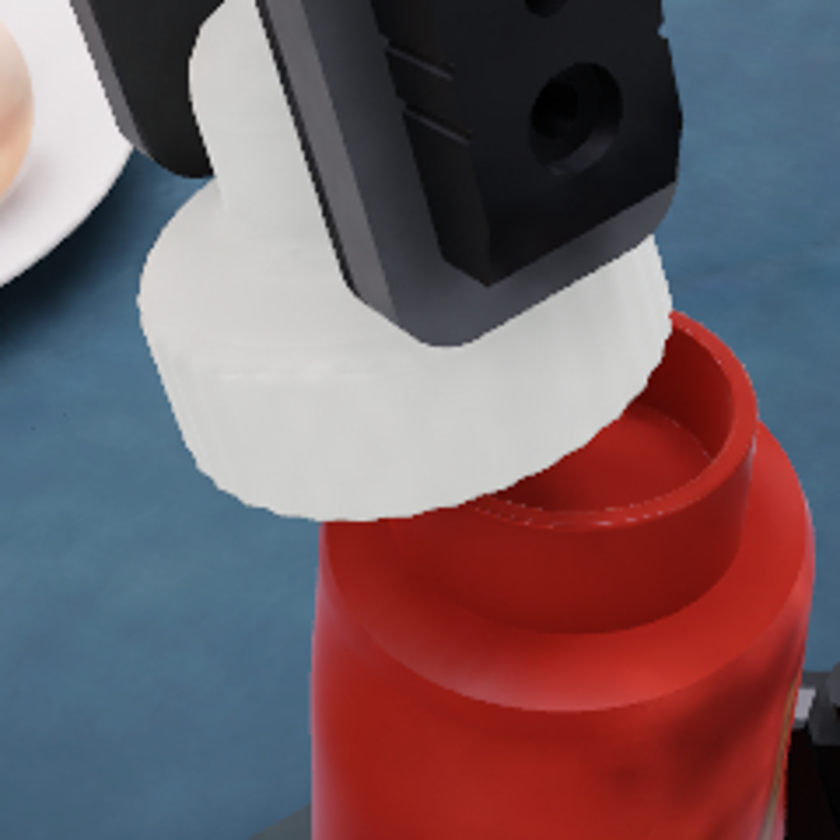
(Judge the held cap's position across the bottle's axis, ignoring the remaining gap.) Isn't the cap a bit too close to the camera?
Yes
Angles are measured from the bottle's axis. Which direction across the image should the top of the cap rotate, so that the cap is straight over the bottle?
Right
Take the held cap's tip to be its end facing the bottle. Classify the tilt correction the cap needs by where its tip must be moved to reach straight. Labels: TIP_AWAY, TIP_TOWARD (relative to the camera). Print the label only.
TIP_AWAY
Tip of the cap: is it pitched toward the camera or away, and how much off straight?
Toward, 4°
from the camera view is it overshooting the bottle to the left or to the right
to the left
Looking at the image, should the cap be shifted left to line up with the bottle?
No
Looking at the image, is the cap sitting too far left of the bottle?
Yes
